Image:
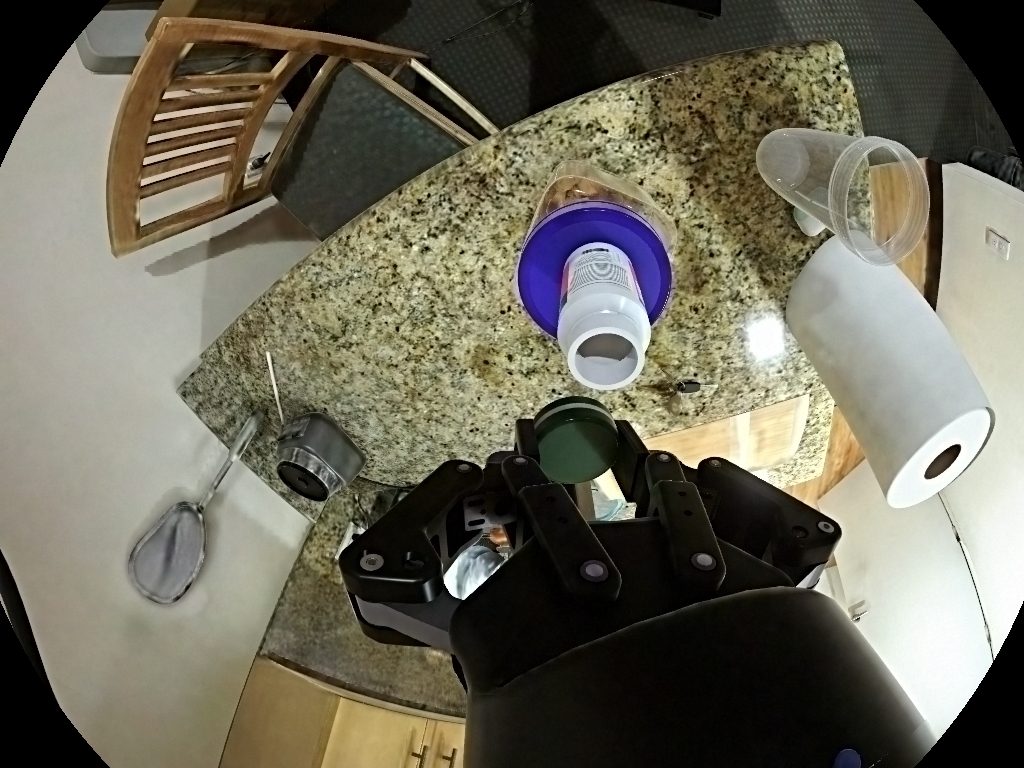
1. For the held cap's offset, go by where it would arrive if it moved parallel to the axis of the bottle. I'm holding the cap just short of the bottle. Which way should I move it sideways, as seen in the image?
Right.
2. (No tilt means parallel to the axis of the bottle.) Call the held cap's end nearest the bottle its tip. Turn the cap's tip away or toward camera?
toward
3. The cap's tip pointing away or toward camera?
away
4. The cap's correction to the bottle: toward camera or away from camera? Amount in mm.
Toward camera, 15.1 mm.
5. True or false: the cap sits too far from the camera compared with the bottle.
True
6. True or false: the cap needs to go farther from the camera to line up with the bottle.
False
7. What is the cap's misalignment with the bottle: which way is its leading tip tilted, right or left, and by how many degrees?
Left, 9.6 degrees
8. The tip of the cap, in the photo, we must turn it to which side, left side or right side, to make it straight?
right
